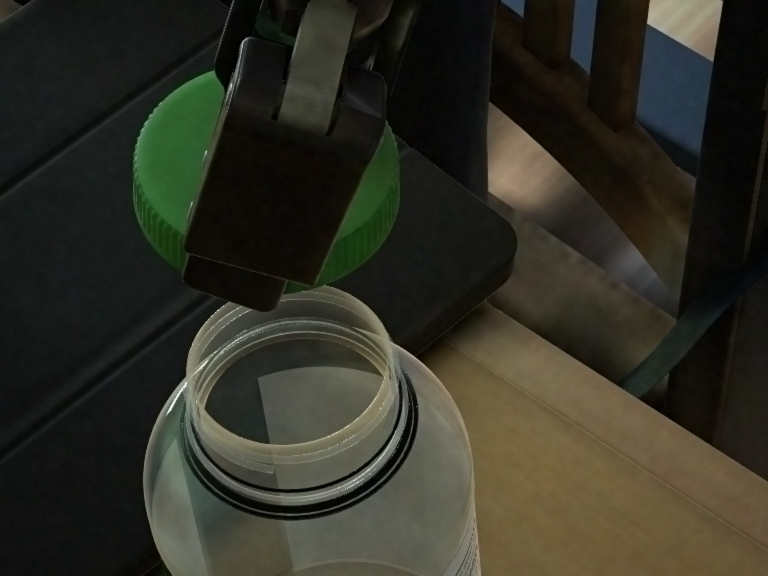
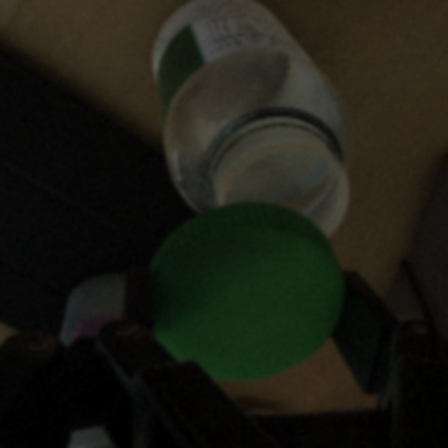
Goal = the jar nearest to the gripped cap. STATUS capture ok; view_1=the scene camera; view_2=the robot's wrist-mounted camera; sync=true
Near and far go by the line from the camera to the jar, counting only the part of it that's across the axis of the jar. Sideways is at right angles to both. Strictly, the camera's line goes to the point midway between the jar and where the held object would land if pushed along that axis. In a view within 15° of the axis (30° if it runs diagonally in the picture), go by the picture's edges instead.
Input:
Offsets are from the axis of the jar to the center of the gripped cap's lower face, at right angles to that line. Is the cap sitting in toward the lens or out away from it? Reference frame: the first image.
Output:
out
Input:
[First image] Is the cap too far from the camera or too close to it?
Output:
Too far from the camera, by 21.6 mm.
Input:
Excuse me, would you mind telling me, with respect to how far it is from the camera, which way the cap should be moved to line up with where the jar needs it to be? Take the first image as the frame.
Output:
Nearer the camera
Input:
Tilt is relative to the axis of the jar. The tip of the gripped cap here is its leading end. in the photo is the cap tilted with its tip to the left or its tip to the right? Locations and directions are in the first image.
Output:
left
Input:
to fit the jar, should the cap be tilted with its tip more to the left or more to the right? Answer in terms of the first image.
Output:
right
